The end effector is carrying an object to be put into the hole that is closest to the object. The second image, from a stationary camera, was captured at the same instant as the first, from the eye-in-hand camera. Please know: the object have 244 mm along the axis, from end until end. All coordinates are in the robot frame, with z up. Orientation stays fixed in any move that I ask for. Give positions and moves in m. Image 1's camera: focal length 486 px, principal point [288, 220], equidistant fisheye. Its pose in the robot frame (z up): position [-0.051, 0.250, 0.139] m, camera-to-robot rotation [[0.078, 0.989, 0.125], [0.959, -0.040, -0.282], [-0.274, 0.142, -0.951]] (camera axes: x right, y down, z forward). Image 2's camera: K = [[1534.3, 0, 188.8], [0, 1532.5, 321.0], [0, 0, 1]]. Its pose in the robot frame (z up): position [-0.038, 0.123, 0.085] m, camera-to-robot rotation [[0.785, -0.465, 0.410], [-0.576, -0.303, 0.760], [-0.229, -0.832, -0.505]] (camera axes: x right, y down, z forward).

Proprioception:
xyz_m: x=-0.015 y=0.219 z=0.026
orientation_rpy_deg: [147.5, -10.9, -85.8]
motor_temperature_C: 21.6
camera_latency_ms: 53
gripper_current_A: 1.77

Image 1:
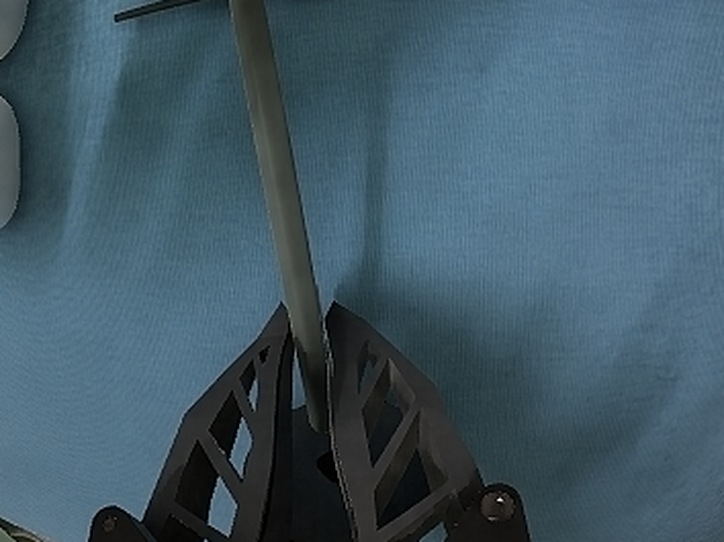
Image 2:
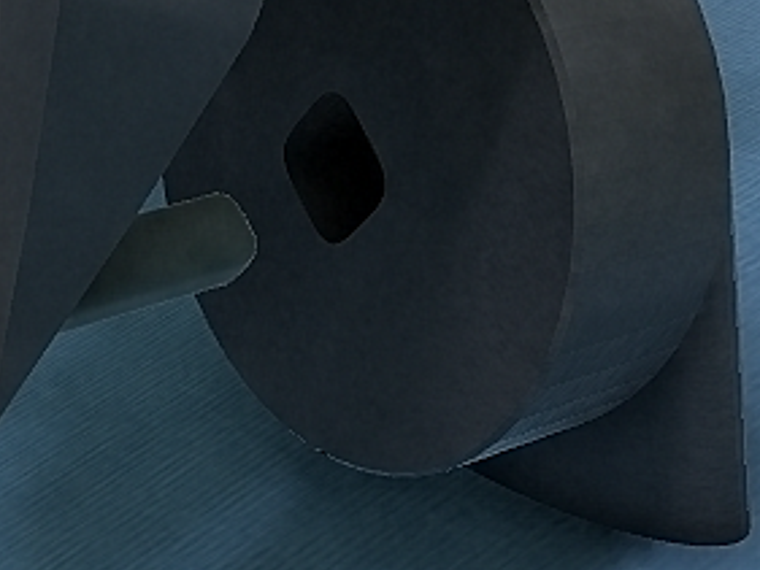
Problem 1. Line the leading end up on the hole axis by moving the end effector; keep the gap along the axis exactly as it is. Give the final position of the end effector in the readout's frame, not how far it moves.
x=-0.014 y=0.222 z=0.029
